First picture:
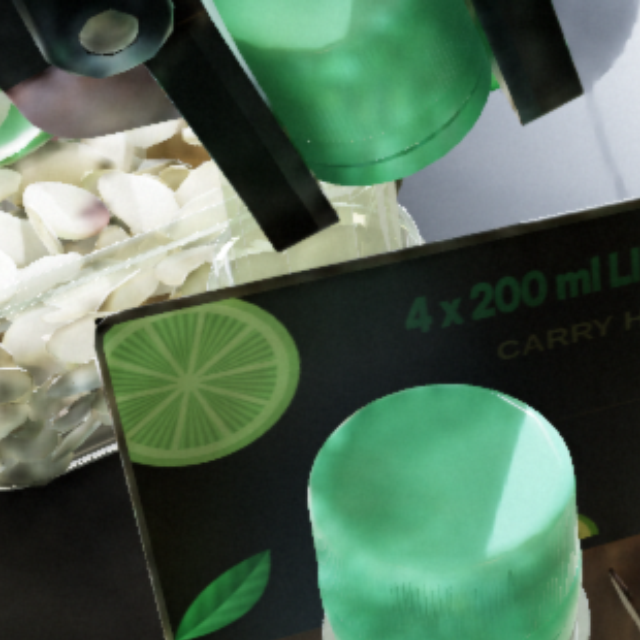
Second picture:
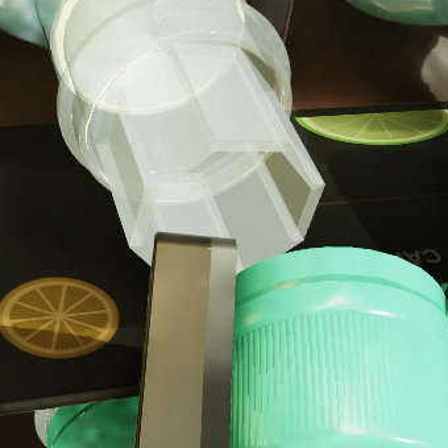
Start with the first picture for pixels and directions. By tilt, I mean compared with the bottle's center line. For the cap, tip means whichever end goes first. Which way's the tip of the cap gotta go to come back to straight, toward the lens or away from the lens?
Toward
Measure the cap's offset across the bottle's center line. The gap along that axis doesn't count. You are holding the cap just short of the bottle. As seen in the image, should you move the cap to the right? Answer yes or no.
No
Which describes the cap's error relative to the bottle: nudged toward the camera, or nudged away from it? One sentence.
It's nudged toward the camera.
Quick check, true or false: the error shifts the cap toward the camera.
True
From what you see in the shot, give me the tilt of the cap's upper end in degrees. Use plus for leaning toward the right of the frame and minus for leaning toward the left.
-14.3°
